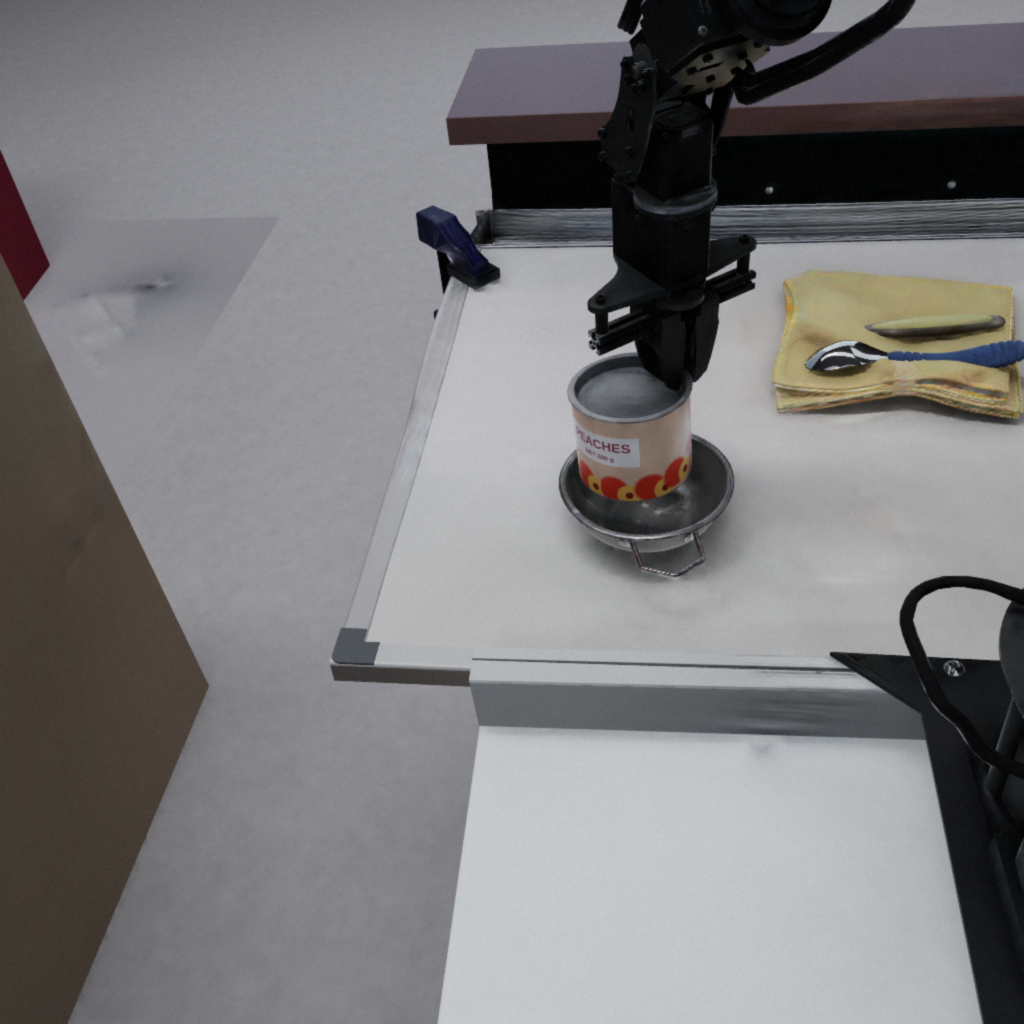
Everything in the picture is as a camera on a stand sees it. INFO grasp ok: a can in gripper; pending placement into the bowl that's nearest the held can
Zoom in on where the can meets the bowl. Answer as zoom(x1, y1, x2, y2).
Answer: zoom(460, 260, 820, 620)
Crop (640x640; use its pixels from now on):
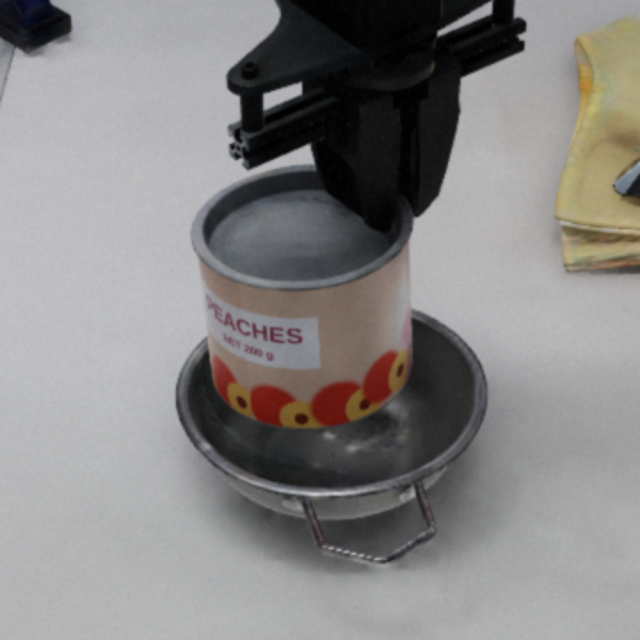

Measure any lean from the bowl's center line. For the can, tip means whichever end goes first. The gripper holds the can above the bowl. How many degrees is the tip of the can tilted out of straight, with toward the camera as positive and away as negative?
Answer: +2°

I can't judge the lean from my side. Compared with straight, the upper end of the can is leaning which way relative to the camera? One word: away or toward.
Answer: away

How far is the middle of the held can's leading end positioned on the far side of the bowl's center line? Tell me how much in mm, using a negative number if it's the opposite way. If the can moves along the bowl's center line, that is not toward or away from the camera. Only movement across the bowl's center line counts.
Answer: 6.9

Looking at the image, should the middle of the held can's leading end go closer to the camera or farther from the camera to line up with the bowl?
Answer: closer

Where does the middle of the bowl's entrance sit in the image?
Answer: [330, 388]

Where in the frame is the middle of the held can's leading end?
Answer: [311, 366]

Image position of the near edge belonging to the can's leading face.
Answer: [311, 431]

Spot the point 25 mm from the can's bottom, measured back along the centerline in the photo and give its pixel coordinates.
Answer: [307, 304]

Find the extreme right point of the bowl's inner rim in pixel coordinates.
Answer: [475, 387]

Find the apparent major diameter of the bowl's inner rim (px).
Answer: 282

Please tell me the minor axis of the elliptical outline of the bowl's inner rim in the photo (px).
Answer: 185

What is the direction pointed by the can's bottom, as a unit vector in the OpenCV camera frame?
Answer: [0.13, 0.75, 0.65]

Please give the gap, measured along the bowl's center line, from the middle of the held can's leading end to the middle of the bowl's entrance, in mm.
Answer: 3.6

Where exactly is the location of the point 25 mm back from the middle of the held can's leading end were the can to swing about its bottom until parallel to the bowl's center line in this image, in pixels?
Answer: [310, 305]

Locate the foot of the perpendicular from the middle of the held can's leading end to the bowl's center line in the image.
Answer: [330, 380]

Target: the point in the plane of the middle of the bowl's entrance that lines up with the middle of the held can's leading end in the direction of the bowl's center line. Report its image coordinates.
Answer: [311, 375]

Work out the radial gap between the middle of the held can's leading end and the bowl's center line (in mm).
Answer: 9.1
